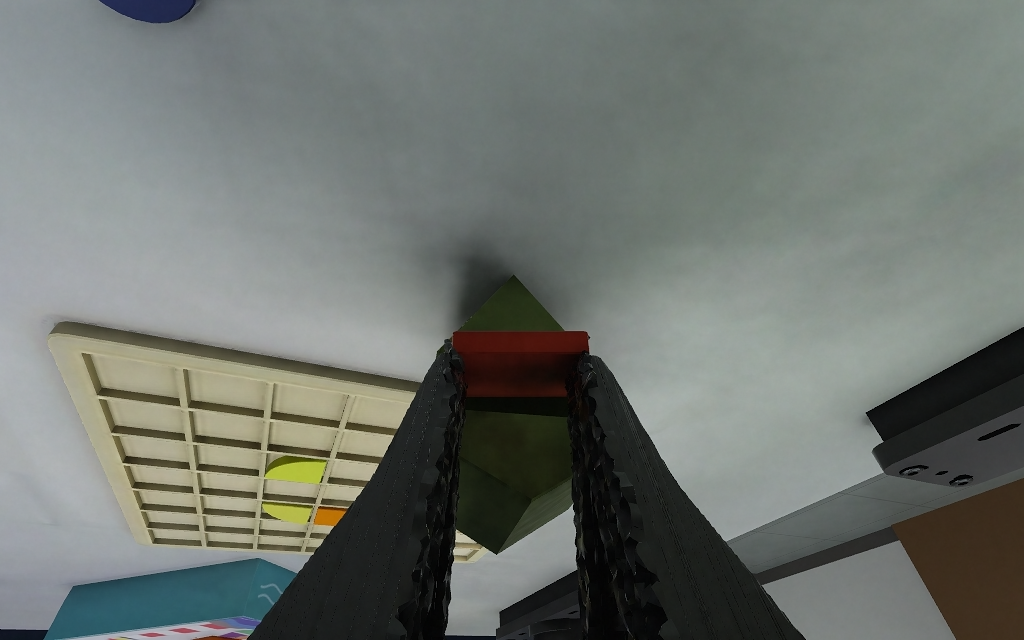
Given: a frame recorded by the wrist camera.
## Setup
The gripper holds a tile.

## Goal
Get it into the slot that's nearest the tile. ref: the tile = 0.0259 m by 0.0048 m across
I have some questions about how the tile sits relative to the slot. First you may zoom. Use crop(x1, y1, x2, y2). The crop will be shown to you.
crop(300, 210, 610, 520)
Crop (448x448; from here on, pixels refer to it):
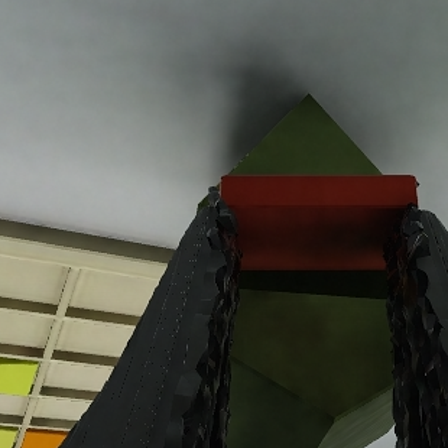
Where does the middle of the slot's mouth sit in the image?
(323, 272)
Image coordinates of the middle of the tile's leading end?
(310, 256)
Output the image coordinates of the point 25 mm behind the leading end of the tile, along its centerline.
(319, 193)
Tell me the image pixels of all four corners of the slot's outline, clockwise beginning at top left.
(237, 244), (401, 258), (408, 301), (236, 288)
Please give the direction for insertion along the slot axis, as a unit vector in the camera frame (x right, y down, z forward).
[-0.22, 0.66, 0.72]
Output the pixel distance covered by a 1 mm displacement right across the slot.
5.8
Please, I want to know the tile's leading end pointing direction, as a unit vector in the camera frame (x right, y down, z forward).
[-0.04, 0.46, 0.89]
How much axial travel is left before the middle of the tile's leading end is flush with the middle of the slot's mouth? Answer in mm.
6.6 mm
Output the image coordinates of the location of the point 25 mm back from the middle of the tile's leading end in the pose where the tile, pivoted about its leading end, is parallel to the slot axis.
(352, 155)
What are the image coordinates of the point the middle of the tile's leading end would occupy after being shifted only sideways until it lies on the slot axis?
(332, 251)
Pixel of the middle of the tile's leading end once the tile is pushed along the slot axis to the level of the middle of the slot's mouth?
(302, 277)
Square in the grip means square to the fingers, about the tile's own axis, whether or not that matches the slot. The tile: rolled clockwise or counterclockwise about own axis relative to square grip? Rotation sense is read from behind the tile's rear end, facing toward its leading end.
Counterclockwise
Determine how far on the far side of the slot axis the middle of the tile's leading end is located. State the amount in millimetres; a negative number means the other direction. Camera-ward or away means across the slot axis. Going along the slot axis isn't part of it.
-2.7
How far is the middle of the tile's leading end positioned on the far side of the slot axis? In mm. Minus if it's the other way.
-2.7
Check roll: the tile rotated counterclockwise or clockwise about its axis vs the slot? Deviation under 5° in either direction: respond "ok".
ok
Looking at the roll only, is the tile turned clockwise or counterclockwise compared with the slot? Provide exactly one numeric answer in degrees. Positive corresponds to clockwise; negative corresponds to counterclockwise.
0
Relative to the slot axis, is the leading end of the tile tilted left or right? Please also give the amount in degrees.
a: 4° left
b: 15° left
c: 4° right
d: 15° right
c
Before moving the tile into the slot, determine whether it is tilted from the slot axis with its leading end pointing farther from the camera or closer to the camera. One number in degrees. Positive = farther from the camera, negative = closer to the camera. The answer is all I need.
18
